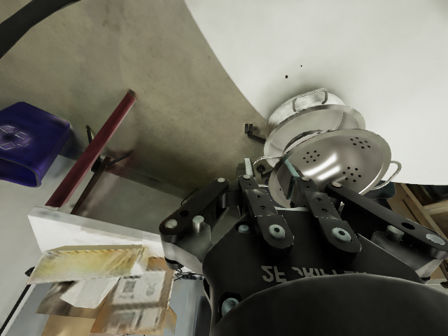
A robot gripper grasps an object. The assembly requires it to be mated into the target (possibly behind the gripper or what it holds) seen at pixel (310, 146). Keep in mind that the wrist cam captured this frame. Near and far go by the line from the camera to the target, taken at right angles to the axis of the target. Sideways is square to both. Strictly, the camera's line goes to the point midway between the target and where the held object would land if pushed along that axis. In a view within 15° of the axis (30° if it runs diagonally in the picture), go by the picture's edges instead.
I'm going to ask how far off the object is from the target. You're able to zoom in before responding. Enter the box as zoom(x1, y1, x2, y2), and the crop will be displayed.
zoom(220, 80, 390, 250)
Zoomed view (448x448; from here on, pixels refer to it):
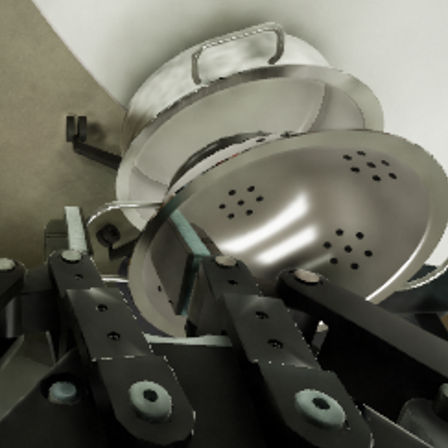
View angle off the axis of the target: 49 degrees
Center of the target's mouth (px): x=239, y=175
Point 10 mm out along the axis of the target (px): x=246, y=192
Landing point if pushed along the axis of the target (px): x=229, y=179
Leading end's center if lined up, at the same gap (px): x=244, y=188

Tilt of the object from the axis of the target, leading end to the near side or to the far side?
Far side

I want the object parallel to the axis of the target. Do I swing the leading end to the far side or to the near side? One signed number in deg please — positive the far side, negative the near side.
-8
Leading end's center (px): x=234, y=192
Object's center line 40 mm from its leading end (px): x=276, y=260
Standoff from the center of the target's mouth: 7.6 mm
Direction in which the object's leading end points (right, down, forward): [0.02, -0.65, 0.76]
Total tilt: 11 degrees
